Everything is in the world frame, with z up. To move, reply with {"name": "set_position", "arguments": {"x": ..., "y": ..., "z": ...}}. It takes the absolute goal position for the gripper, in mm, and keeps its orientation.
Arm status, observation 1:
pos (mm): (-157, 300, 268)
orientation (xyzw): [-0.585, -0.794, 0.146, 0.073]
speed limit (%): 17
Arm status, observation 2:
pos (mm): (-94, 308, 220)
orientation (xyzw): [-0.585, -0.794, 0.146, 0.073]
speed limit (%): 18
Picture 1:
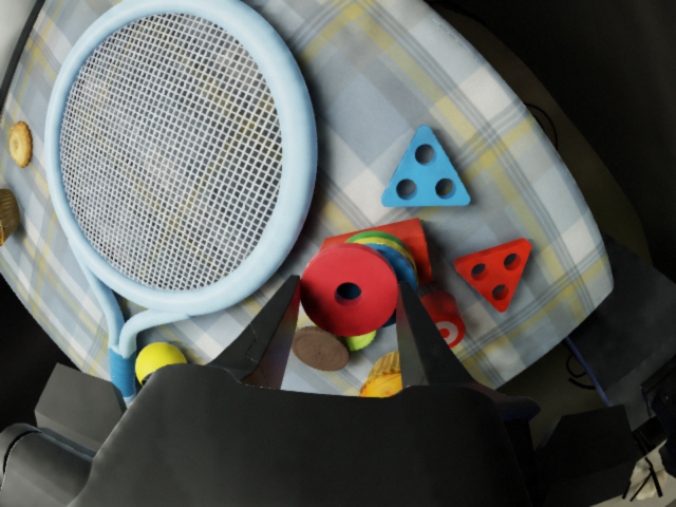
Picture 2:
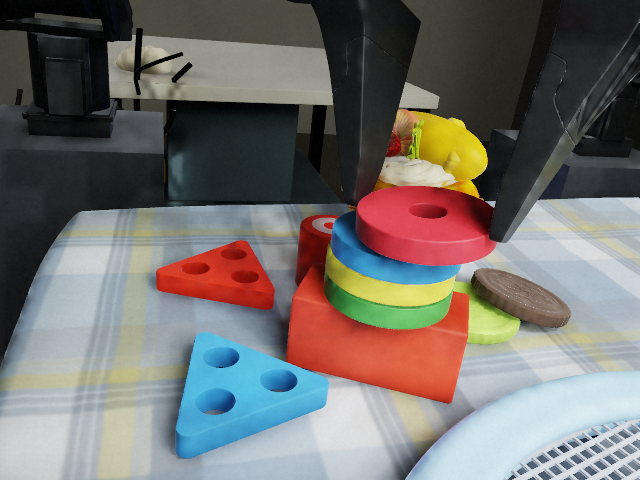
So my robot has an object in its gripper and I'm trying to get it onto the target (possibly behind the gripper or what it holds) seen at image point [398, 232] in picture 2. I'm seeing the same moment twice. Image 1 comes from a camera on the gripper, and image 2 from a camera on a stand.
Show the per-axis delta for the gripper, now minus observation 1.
(63, 8, -48)

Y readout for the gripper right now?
308
